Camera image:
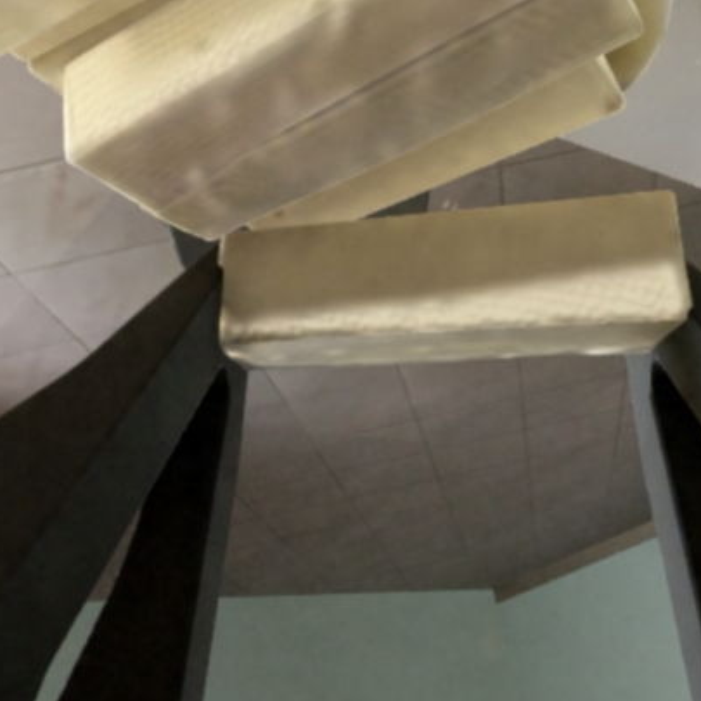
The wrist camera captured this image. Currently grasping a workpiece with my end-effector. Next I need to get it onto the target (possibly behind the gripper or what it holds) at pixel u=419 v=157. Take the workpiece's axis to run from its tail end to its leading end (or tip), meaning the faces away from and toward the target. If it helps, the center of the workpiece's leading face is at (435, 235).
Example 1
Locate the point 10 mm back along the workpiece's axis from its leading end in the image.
(437, 324)
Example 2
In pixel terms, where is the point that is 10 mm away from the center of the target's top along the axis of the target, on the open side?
(435, 230)
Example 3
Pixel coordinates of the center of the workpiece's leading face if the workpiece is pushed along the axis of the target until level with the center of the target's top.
(420, 166)
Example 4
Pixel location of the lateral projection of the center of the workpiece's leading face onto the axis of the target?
(434, 227)
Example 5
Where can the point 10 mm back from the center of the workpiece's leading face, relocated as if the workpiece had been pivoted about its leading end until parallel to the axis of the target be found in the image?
(453, 316)
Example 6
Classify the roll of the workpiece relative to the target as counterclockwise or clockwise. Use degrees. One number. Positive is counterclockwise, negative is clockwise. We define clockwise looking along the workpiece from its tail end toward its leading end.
-11
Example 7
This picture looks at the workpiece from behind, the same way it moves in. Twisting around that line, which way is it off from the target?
Clockwise.
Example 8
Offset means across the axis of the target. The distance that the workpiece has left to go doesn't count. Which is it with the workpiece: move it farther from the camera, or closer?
Move it closer to the camera, 1.9 mm.
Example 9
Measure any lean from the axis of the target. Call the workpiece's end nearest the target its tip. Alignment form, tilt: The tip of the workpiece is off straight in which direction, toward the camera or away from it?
The tip is off straight by 10° toward the camera.
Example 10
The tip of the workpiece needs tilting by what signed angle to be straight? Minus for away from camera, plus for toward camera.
-10°
